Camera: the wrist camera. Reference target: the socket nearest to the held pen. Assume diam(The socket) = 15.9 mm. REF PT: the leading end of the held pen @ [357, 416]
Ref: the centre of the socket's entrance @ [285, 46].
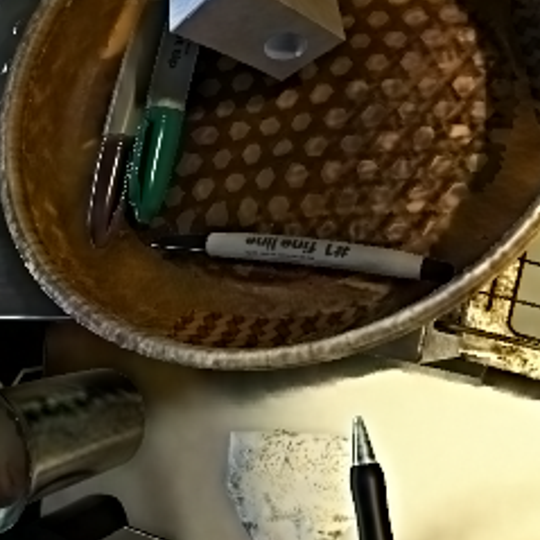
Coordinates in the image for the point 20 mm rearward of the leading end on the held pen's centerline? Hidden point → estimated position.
[367, 480]

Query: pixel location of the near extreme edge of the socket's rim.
[283, 33]

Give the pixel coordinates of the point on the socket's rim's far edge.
[288, 59]

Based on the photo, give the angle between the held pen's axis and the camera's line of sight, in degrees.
84

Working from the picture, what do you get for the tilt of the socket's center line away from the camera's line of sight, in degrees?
44

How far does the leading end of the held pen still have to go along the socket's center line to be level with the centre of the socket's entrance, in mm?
154.0 mm

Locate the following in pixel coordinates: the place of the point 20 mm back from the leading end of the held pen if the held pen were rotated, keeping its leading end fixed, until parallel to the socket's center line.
[367, 480]

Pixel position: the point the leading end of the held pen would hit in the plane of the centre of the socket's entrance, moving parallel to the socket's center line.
[298, 50]

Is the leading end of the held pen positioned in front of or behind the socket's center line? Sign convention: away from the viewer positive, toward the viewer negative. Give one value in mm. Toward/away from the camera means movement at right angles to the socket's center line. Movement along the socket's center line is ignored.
3.4

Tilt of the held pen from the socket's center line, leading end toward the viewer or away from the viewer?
toward
